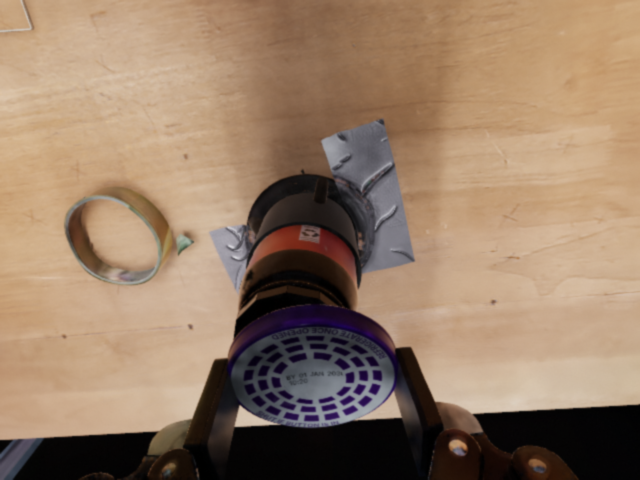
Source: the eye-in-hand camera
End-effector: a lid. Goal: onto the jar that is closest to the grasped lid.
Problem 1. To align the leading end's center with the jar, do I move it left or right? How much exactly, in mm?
Left, 10.5 mm
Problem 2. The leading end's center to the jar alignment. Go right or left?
Left
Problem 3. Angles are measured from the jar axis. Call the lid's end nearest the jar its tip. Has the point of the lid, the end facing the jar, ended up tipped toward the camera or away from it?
Toward the camera
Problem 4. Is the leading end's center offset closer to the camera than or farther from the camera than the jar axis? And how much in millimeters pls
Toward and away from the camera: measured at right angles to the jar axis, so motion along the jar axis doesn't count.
Closer, 18.3 mm
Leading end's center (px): x=312, y=364
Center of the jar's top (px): x=291, y=343
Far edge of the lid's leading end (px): x=305, y=410
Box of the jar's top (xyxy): [233, 292, 351, 386]
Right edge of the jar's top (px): x=351, y=349
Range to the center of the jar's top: 18.2 cm
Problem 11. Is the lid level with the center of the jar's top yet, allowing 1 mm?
No
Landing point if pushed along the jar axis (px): x=316, y=316
